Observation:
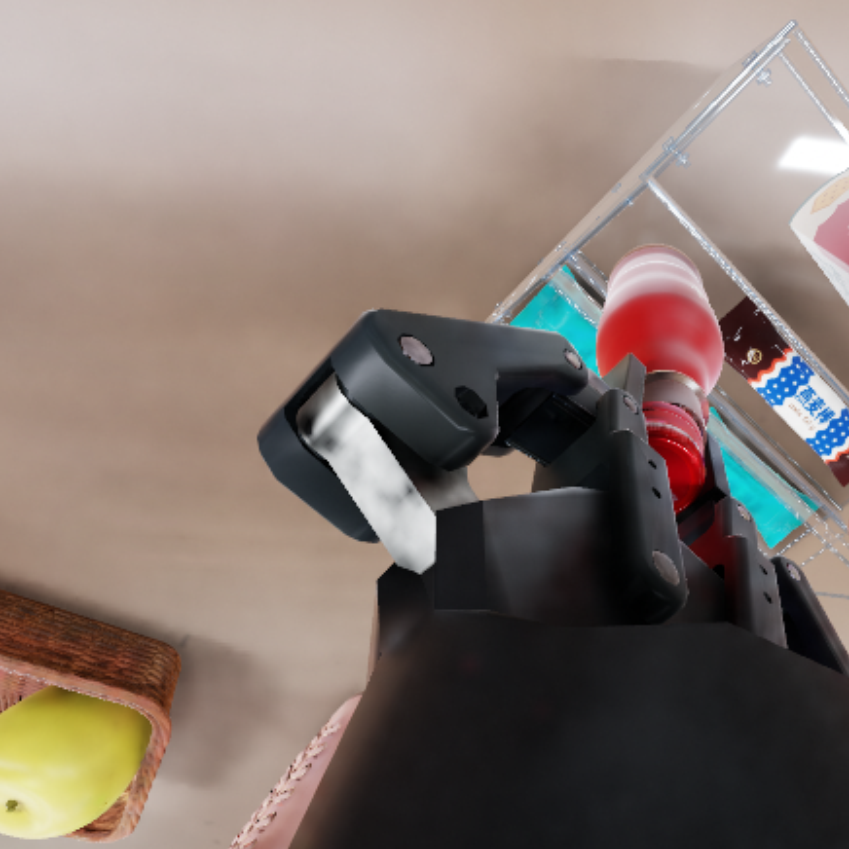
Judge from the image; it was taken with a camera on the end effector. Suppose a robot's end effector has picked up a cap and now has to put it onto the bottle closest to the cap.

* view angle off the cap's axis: 28 degrees
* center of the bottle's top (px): (666, 439)
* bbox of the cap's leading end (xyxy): [604, 399, 702, 487]
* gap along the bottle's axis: 3.2 mm

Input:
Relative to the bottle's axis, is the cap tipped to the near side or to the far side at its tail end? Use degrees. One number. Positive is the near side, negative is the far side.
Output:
1
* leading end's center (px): (653, 444)
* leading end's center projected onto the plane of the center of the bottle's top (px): (652, 439)
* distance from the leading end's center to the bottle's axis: 3.8 mm
